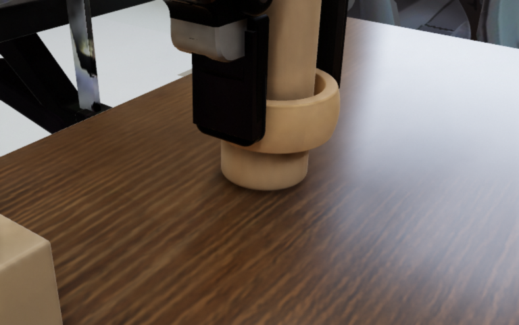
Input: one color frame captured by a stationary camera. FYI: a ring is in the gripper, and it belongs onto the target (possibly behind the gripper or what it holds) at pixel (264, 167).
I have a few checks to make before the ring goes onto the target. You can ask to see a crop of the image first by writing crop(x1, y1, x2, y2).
crop(140, 60, 340, 260)
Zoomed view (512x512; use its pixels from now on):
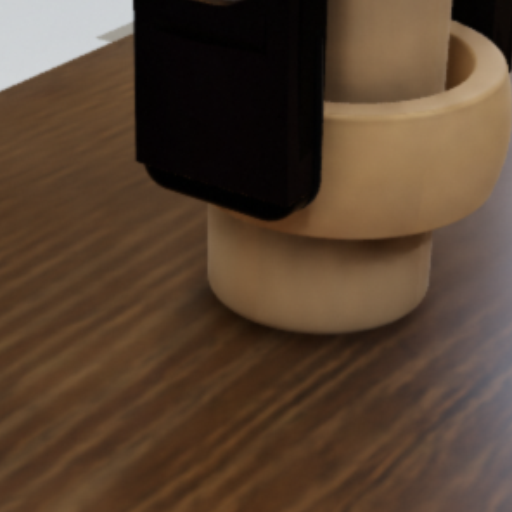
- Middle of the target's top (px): (318, 274)
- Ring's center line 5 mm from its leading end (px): (340, 132)
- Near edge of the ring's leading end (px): (335, 242)
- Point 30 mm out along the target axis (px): (328, 61)
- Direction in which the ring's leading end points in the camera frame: [-0.04, 0.88, 0.48]
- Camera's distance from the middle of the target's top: 20.7 cm
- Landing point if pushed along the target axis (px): (332, 275)
